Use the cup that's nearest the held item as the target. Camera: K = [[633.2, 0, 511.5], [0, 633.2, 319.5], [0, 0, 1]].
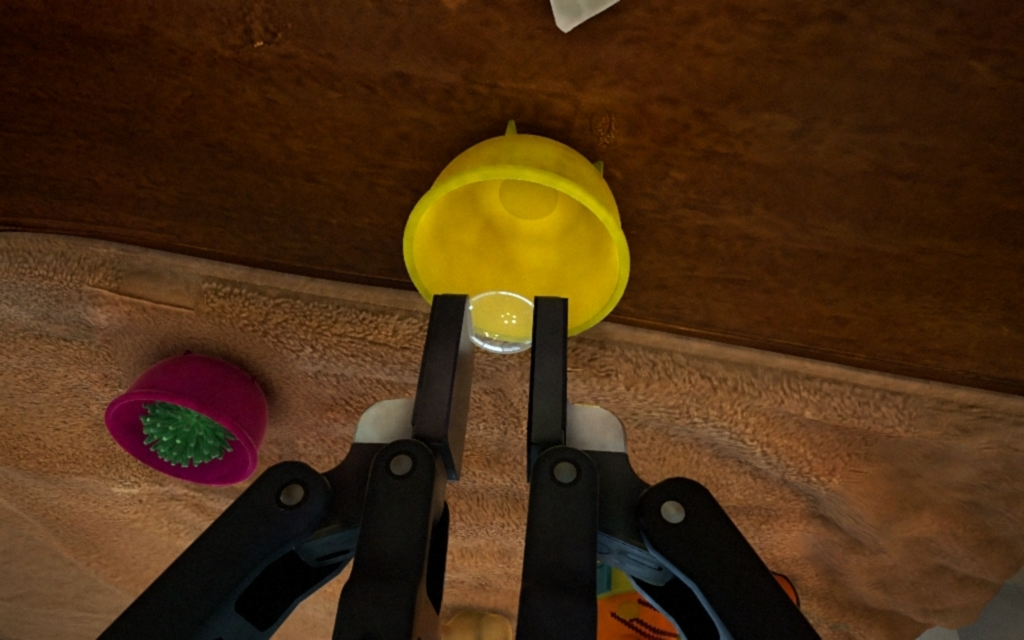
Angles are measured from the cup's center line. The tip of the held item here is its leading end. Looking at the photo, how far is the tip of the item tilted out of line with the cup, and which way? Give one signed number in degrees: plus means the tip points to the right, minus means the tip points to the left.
-4.4°
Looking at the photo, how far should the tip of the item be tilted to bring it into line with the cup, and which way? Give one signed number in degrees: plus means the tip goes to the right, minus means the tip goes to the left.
4.4°
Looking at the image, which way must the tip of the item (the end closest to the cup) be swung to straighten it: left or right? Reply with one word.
right
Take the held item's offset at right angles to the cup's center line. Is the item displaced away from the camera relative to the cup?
No
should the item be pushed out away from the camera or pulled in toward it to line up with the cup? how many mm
pushed out away from the camera, 4.9 mm
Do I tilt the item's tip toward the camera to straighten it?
No.
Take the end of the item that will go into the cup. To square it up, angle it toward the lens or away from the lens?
Away from the lens
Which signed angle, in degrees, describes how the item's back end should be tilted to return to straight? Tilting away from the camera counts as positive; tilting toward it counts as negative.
-3.1°
